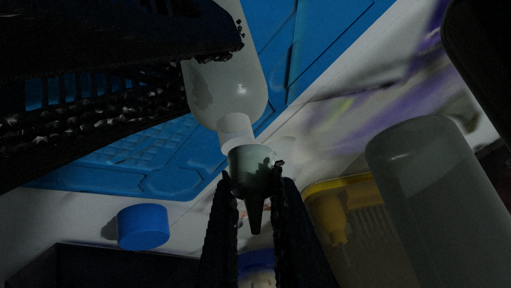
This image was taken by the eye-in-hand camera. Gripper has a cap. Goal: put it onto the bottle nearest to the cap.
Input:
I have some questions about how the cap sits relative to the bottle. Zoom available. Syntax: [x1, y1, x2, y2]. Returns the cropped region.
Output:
[170, 80, 360, 270]
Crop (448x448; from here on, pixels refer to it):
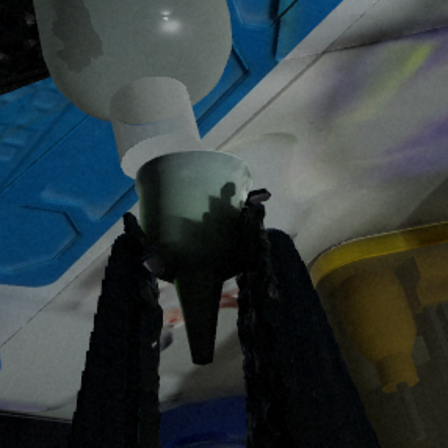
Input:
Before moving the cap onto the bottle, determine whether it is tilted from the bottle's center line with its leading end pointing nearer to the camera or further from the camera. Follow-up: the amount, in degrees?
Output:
nearer, 5°
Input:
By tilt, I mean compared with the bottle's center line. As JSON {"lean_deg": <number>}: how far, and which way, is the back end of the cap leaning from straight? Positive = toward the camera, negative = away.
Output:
{"lean_deg": -5}
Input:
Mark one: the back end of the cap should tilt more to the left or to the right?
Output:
right
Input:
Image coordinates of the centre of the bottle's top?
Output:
x=162, y=158
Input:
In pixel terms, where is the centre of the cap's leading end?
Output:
x=193, y=176
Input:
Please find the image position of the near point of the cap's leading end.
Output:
x=186, y=149
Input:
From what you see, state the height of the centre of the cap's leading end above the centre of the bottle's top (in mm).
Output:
3.9 mm
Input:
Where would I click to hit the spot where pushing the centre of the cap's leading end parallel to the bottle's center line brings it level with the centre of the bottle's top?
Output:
x=186, y=151
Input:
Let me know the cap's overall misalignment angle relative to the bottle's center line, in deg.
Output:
11°
